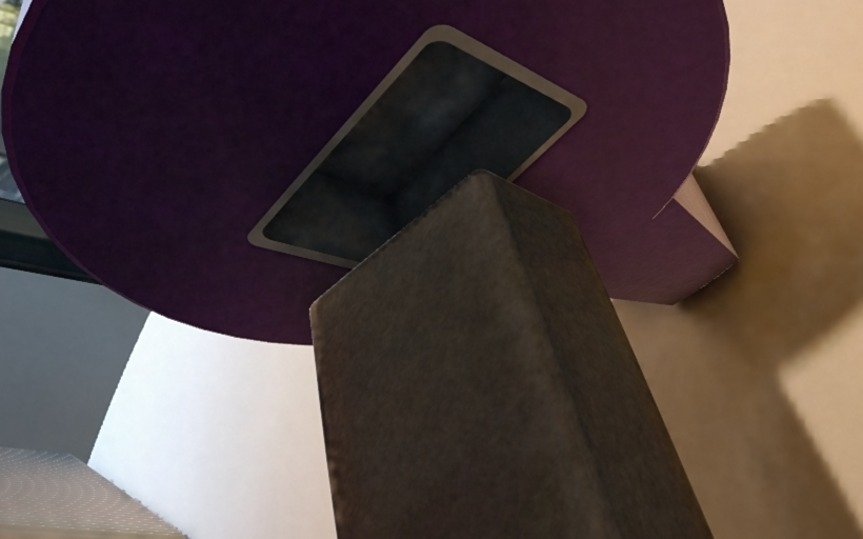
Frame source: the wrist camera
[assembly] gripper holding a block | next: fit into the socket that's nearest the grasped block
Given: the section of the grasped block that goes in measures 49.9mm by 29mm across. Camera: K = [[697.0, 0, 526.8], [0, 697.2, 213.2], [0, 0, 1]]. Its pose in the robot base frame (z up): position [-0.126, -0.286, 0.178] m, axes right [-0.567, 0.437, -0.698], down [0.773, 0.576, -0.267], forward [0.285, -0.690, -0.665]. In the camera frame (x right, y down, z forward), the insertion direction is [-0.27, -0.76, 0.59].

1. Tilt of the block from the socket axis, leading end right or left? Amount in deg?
left, 1°

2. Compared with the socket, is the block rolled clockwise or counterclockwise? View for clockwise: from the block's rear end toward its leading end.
clockwise

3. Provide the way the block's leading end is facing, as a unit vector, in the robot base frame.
[-0.25, -0.97, 0.02]

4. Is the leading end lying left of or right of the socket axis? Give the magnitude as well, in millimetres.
right, 0.6 mm

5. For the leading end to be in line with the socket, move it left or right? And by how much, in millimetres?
left, 0.6 mm

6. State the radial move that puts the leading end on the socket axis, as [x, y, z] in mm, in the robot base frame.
[-9.5, 2.7, 10.8]

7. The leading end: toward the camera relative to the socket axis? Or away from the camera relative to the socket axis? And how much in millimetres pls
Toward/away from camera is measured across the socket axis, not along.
away, 14.6 mm

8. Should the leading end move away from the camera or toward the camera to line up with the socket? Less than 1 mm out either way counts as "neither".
toward

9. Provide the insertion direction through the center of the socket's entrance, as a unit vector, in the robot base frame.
[-0.27, -0.96, 0.00]

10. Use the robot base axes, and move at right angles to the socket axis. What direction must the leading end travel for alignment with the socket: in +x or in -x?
-x

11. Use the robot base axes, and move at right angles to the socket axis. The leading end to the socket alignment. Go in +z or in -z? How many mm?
+z, 10.8 mm
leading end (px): (437, 255)
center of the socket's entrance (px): (415, 175)
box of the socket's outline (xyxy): [257, 31, 577, 274]
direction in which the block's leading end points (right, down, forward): [-0.29, -0.76, 0.58]
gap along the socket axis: 9.2 mm
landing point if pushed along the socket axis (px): (429, 220)
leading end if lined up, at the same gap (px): (424, 211)
